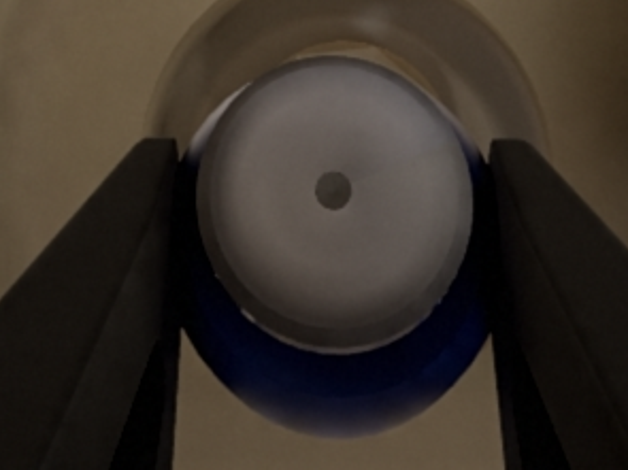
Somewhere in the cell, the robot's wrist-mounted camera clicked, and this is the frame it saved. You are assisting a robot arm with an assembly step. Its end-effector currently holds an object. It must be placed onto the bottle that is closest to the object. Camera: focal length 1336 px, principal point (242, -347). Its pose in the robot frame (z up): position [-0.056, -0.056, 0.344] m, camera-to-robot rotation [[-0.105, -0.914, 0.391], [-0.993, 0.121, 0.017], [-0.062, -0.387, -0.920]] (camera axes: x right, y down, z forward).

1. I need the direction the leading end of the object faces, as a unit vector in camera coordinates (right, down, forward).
[0.06, 0.53, 0.84]
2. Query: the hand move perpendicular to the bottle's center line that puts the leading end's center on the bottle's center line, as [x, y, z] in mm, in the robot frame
[9.6, -2.7, 0.0]
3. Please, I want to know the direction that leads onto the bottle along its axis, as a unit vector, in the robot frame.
[0.00, 0.00, -1.00]
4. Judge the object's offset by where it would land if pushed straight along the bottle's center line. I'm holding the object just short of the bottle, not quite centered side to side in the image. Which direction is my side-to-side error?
Leftward.
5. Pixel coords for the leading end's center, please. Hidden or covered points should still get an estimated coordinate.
(334, 259)
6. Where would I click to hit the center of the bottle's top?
(347, 149)
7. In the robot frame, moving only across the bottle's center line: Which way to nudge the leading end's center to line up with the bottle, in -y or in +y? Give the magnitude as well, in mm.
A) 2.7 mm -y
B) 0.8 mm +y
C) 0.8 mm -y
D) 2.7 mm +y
A
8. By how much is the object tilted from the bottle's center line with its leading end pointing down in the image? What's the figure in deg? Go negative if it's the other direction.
10
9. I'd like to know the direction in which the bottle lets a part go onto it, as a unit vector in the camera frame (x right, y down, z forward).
[0.06, 0.39, 0.92]
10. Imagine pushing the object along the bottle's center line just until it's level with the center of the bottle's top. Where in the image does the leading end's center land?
(334, 252)
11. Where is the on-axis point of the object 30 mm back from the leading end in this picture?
(333, 190)
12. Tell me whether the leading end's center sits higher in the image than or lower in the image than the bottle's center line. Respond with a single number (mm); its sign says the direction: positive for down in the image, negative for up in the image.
9.8
